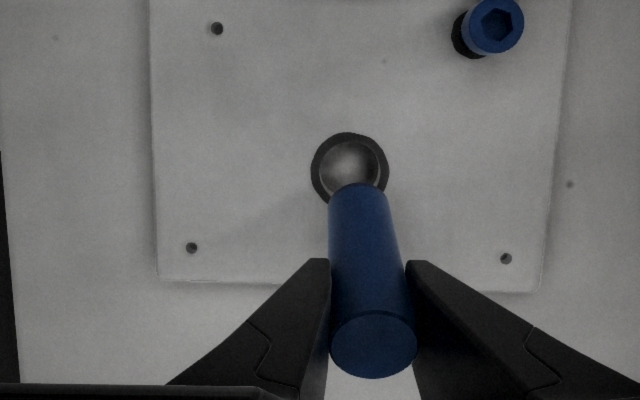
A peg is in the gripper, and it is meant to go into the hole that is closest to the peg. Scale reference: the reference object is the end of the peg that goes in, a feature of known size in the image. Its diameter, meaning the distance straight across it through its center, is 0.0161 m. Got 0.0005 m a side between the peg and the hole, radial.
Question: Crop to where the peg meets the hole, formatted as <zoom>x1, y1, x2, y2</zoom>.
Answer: <zoom>210, 50, 560, 400</zoom>
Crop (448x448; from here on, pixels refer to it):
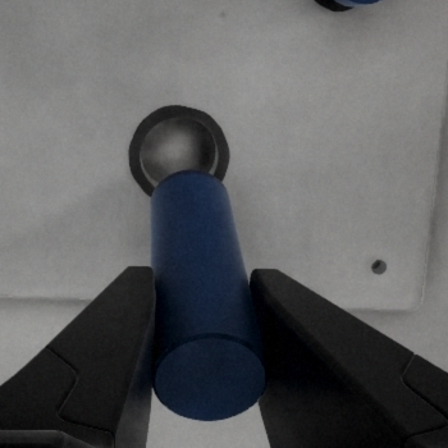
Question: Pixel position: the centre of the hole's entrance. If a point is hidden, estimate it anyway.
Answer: [179, 156]
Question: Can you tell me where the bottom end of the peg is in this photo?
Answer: [189, 204]
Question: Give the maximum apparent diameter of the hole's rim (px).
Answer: 79 px
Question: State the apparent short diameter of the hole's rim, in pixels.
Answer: 77 px
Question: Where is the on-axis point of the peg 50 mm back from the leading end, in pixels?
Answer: [210, 380]
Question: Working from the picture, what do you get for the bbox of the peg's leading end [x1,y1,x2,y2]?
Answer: [150, 168, 229, 237]
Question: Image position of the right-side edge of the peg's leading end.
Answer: [229, 204]
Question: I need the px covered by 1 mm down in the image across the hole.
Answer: 4.6
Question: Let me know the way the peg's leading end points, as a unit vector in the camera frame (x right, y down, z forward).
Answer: [0.01, -0.47, 0.89]
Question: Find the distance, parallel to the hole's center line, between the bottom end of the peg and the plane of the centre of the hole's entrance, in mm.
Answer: Hard to tell from nearly end-on: about 9 to 25 mm. A side view would help.
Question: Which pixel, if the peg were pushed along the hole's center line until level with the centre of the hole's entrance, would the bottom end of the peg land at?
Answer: [186, 191]
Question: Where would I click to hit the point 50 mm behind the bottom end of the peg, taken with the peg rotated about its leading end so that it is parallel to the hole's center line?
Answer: [208, 285]
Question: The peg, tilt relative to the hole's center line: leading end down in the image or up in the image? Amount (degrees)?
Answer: up, 17°
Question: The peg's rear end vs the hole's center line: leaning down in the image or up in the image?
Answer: down
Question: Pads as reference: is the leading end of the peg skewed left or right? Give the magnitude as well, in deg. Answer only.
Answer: right, 1°
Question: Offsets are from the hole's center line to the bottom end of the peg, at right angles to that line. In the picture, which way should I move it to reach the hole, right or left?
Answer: left
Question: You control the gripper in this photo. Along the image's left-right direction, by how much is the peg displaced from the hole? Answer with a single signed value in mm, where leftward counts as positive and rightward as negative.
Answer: -1.8 mm
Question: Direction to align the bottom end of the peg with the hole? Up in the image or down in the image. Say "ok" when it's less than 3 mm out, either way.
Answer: up
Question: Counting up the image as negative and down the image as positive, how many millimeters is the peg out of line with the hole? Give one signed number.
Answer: +7.7 mm
